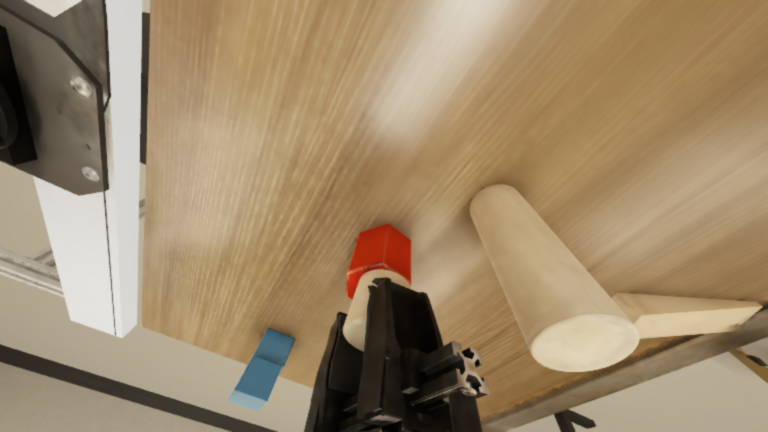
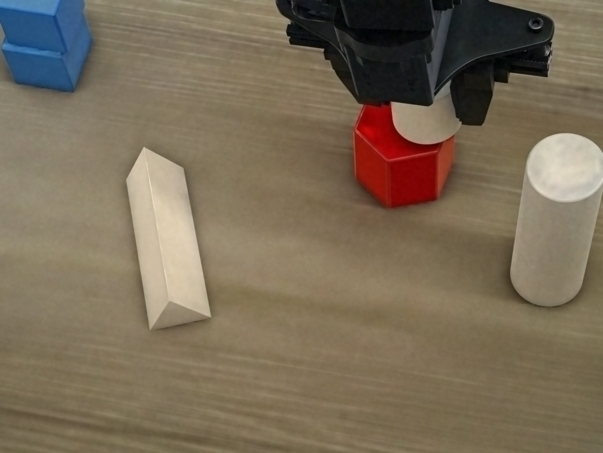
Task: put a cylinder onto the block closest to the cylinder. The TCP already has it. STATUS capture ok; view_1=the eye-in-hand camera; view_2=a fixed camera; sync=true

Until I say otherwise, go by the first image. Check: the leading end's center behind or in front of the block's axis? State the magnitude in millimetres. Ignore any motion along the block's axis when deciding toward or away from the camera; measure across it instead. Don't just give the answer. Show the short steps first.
The first image: leading end at (384, 288), block at (377, 289)
The second image: leading end at (428, 116), block at (404, 120)
Let g be the gap along the axis, d the offset away from the first image's camera, and s the offset to the right in the first image
s ≈ 4.2 mm
In the first image it looks -1.6 mm out along the axis: 0.76 g + 0.65 d - 0.01 s = -1.6
In the second image it looks 9.8 mm across the axis (right is positive): -0.97 d + 0.23 s = 9.8
Solving: g = 5.7 mm, d = -9.1 mm
Answer: 9.1 mm in front
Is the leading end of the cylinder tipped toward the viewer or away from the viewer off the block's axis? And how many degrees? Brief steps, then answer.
Leading end at (384, 288)
10 mm back along its center line: (381, 303)
If it were straight, that would be at (383, 303)
The difference has a component of 0.4 px away from the viewer
At about 1.28 px/mm, that's 0.4 / 1.28 = 0.3 mm
Its tail end leans asin(0.3 / 10) = 2° that way, so its leading end points toward the viewer
Answer: 2° toward
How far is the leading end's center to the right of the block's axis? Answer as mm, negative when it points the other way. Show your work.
Leading end at (384, 288), block at (377, 289)
Gap along the axis ≈ 5.8 mm
Pushed straight on, it lands at (385, 280)
Its miss has a component of 7.3 px to the right
Scale that way ≈ 1.73 px/mm
Offset = 7.3 / 1.73 = 4.2 mm
Answer: 4.2
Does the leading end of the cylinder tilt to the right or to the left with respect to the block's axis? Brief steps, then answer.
Leading end at (384, 288)
10 mm back along its center line: (381, 303)
If it were straight, that would be at (383, 303)
The difference has a component of 1.7 px to the left
At about 1.95 px/mm, that's 1.7 / 1.95 = 0.9 mm
Its tail end leans asin(0.9 / 10) = 5° that way, so its leading end points to the right
Answer: right
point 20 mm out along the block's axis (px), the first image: (372, 320)
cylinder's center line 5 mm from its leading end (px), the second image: (427, 108)
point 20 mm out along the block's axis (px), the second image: (403, 93)
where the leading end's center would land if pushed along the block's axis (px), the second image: (428, 123)
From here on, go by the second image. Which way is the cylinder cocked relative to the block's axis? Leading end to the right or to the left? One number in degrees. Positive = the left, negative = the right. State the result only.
-3
